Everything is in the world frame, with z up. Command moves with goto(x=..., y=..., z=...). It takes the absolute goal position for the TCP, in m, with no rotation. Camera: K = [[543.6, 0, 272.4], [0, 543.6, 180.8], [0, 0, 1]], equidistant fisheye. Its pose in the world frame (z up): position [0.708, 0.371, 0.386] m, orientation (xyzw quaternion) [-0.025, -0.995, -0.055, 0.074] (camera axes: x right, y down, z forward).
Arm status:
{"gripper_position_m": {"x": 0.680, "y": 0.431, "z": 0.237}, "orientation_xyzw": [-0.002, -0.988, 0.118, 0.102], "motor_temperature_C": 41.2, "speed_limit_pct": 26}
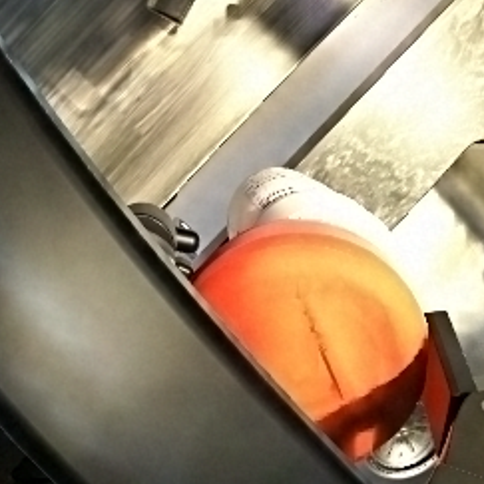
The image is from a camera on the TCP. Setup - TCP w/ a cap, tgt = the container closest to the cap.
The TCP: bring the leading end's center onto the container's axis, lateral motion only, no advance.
goto(x=0.656, y=0.433, z=0.237)

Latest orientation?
[-0.002, -0.988, 0.118, 0.102]
